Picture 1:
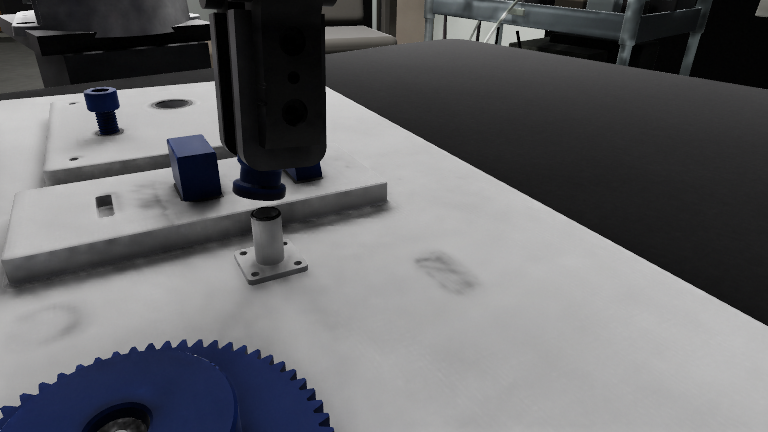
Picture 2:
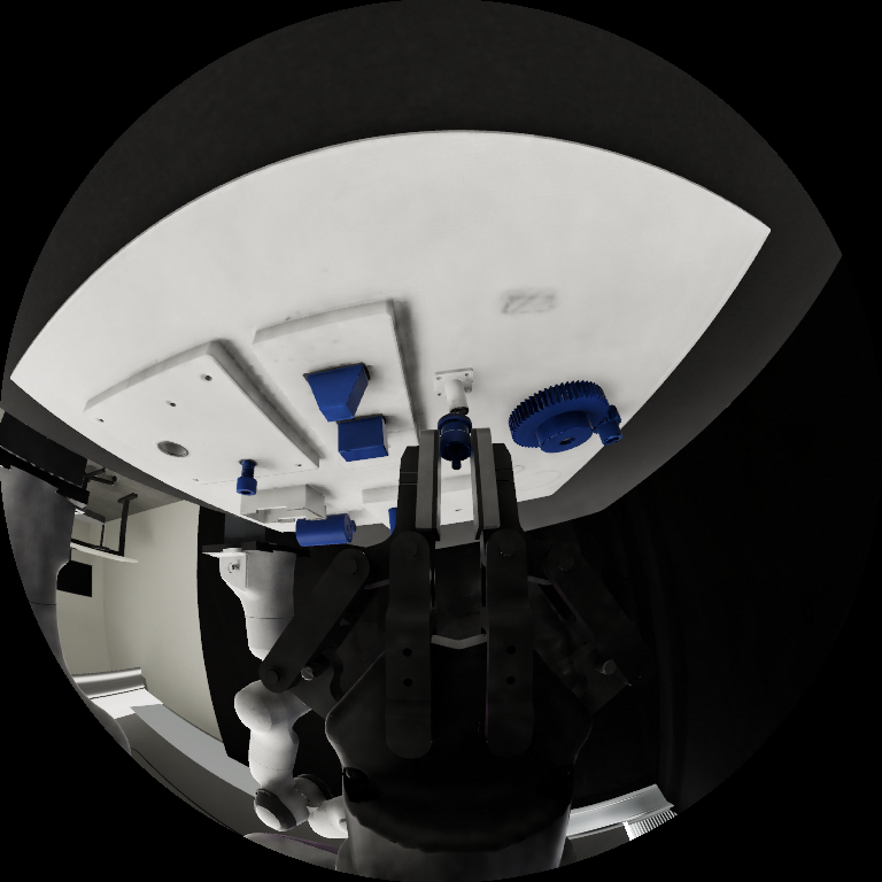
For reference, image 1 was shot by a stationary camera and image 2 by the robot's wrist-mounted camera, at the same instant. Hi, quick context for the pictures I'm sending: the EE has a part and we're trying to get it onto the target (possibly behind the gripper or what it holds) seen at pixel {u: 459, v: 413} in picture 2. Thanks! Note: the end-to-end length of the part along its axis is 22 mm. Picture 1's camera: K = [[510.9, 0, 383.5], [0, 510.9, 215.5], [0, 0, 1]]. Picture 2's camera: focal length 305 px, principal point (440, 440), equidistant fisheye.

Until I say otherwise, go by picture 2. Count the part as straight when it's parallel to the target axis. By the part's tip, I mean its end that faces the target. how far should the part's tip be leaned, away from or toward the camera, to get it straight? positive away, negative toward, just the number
-14°

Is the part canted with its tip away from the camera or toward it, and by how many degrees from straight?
Tip away from the camera, 14°

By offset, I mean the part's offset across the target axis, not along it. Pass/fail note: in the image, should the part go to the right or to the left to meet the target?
To the right

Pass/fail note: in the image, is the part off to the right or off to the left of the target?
Off to the left

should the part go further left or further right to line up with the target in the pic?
further right

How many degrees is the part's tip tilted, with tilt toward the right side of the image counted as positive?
6°
